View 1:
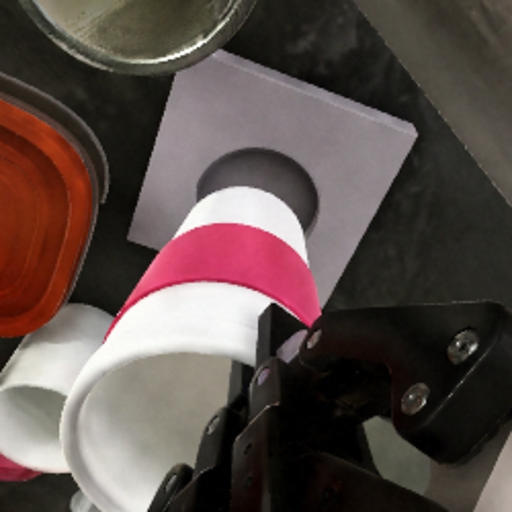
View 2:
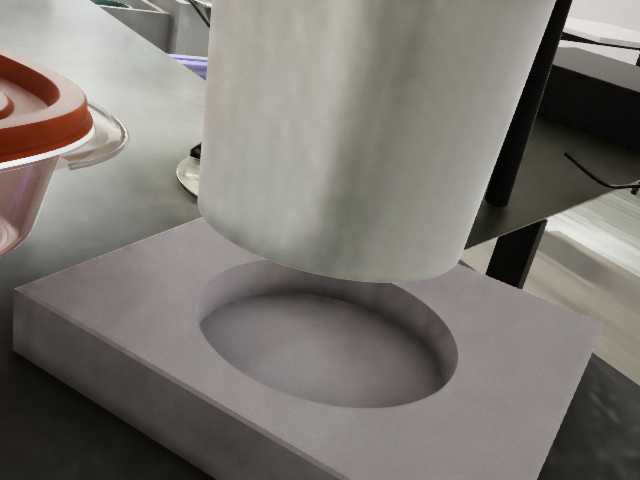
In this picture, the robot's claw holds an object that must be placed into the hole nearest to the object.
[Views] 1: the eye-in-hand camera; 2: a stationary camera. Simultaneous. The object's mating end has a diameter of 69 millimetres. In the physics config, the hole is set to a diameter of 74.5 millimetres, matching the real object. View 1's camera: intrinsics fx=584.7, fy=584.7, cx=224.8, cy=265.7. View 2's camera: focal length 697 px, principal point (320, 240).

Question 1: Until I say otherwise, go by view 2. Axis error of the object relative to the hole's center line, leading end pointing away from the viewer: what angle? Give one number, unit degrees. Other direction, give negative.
-4
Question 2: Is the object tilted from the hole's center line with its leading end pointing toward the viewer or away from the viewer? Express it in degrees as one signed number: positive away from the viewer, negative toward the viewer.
-4
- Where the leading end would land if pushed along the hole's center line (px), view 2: (306, 329)
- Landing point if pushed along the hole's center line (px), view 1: (246, 218)
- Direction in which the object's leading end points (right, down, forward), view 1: [0.11, -0.45, 0.88]
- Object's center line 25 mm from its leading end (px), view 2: (349, 131)
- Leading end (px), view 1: (242, 243)
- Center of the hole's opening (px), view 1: (255, 208)
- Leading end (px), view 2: (329, 226)
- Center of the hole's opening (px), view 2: (328, 321)
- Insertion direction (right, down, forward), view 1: [0.10, -0.51, 0.85]
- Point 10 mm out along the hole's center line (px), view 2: (336, 291)
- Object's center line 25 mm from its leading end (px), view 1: (238, 264)
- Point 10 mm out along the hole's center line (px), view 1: (254, 215)
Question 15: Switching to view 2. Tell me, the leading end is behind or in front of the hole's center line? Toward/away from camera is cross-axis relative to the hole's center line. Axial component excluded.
In front
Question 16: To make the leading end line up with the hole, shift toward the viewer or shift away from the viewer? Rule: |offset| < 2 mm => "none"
Away
